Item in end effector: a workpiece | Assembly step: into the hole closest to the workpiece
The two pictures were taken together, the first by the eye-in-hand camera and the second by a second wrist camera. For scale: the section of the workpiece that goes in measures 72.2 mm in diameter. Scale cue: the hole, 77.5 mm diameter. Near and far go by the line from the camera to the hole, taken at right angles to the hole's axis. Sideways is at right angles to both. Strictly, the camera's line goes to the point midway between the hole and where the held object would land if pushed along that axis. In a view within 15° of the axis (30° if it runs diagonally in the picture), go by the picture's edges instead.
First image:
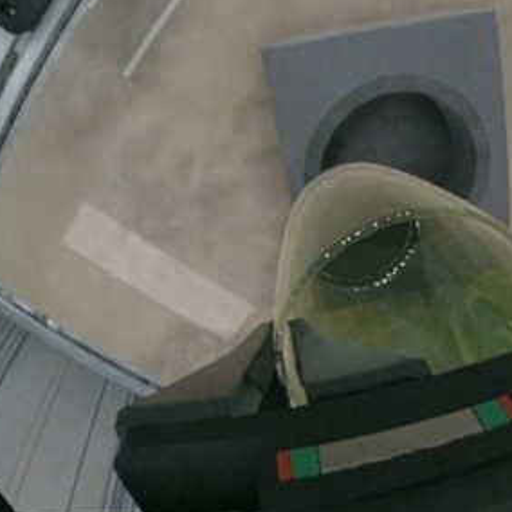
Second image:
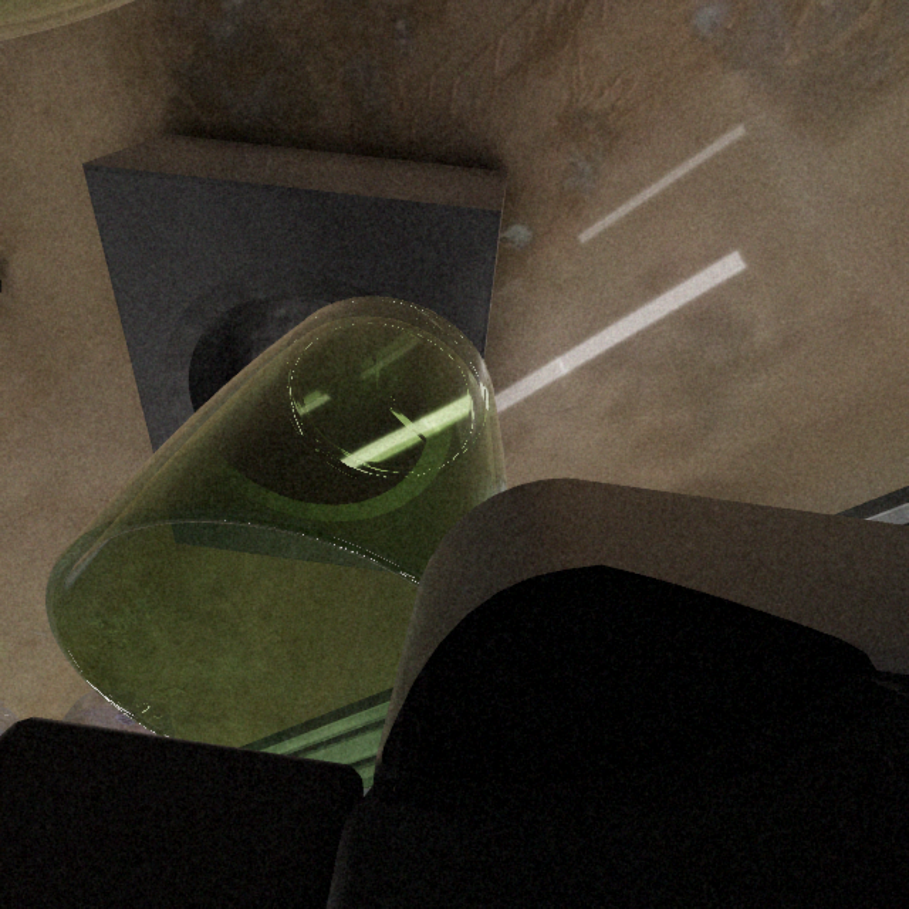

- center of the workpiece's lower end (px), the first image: x=355, y=228
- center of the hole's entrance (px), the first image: x=402, y=172
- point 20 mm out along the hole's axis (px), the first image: x=415, y=187
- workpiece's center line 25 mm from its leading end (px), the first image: x=368, y=250
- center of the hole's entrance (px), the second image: x=308, y=411
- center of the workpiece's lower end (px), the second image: x=387, y=394
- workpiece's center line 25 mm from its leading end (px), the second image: x=367, y=448
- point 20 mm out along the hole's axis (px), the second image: x=288, y=447
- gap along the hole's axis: 12 mm
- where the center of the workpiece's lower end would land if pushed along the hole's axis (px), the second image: x=395, y=375
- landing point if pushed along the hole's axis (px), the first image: x=350, y=217

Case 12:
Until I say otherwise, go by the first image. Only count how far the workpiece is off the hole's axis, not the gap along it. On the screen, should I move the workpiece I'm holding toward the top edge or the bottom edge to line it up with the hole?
top

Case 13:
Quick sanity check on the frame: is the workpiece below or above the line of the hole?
Below

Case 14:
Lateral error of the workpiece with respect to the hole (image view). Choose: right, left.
Left

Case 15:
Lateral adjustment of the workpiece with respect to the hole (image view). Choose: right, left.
Right

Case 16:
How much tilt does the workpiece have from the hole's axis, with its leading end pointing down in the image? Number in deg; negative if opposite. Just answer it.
3.4

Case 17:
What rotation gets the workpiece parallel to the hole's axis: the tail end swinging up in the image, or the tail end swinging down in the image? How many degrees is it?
3.4 deg down

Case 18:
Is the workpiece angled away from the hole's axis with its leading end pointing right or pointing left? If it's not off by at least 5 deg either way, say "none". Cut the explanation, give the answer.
none
